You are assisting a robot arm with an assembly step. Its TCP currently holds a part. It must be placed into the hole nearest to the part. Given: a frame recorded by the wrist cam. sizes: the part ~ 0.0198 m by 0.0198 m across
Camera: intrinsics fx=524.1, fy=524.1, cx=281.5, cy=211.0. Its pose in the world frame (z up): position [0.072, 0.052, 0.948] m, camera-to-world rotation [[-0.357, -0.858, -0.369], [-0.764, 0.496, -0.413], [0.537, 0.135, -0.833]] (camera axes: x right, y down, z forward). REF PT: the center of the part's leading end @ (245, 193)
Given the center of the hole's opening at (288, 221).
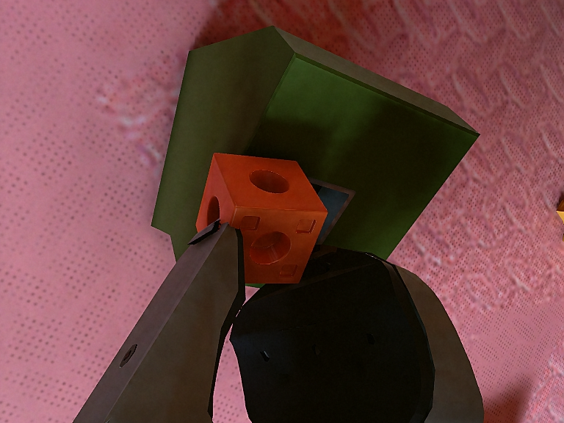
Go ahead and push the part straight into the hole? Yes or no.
No. Roll the part 11.4 deg clockwise, as seen from its back end. Move the part 7 mm right and 16 mm to the far side. Then slide it straight in.
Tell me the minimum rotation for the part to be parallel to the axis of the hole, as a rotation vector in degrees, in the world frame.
[0, 0, 0]
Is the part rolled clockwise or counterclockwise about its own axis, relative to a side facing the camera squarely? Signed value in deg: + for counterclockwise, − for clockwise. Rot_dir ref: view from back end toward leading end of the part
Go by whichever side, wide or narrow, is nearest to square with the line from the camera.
-34.0
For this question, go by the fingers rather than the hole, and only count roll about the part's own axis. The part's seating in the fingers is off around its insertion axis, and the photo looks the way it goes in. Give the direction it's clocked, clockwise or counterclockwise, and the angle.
counterclockwise, 11.1°
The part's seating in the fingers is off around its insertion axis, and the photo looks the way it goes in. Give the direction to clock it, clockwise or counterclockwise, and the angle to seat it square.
clockwise, 11.1°
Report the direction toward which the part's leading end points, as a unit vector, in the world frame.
[0.34, -0.37, -0.86]
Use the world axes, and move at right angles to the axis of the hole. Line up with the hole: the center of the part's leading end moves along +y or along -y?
-y
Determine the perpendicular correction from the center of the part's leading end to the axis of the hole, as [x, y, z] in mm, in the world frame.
[-14.6, -8.6, -2.1]
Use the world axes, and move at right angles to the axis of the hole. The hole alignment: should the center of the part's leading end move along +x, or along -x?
-x
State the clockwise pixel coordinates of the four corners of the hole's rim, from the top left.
(269, 170), (350, 194), (304, 263), (226, 247)
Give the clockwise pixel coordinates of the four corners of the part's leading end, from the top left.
(213, 151), (297, 160), (273, 228), (194, 225)
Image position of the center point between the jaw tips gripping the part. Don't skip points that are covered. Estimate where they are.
(258, 219)
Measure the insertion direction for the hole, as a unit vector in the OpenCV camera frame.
[-0.30, -0.60, 0.74]
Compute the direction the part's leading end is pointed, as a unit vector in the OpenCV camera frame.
[-0.30, -0.59, 0.75]
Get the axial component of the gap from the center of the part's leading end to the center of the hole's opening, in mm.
2
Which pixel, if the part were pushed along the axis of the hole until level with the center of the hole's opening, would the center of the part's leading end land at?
(243, 187)
